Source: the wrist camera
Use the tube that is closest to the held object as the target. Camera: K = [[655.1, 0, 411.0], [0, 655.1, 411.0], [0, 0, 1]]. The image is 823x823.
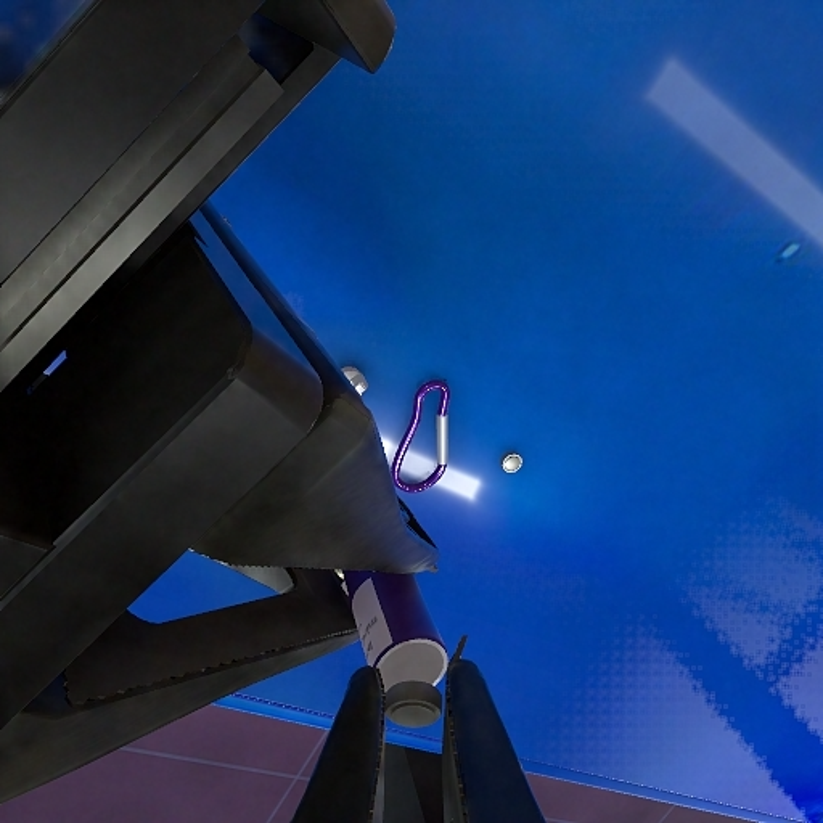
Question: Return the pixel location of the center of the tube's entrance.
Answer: [411, 668]

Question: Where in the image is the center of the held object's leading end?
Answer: [413, 694]

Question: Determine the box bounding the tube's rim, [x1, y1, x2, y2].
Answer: [378, 642, 443, 694]

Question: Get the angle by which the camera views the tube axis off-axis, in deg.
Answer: 48°

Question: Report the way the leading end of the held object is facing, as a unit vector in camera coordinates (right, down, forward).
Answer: [0.02, -0.61, 0.79]

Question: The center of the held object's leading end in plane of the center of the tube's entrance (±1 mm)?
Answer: No

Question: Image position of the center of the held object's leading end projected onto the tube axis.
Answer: [419, 692]

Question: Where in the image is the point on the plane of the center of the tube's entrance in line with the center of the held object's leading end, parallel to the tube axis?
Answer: [405, 671]

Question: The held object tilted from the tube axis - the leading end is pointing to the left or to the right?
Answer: Right

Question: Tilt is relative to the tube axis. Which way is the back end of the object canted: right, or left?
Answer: It's canted left.

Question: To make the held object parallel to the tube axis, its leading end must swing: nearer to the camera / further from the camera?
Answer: Further
